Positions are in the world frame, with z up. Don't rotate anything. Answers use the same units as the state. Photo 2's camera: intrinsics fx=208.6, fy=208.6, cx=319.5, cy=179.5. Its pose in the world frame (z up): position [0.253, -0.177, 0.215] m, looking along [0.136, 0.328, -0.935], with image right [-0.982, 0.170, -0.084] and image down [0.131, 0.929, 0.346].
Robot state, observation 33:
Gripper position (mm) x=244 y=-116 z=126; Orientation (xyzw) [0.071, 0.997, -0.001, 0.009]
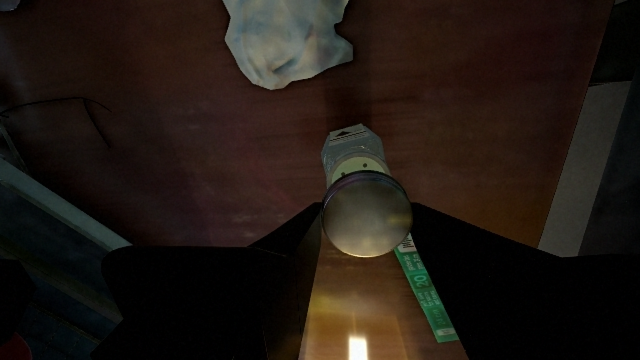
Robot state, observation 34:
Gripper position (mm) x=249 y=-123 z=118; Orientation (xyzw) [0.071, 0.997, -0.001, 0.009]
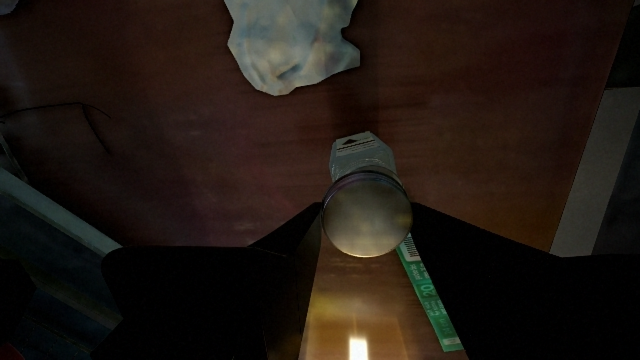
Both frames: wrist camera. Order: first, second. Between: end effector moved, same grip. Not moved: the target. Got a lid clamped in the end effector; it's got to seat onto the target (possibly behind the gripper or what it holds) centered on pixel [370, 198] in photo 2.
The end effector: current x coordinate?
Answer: 249
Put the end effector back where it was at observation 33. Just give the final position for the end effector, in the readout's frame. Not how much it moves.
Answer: x=244 y=-116 z=126
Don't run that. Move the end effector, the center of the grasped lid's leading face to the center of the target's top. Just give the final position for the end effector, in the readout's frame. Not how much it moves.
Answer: x=244 y=-123 z=105
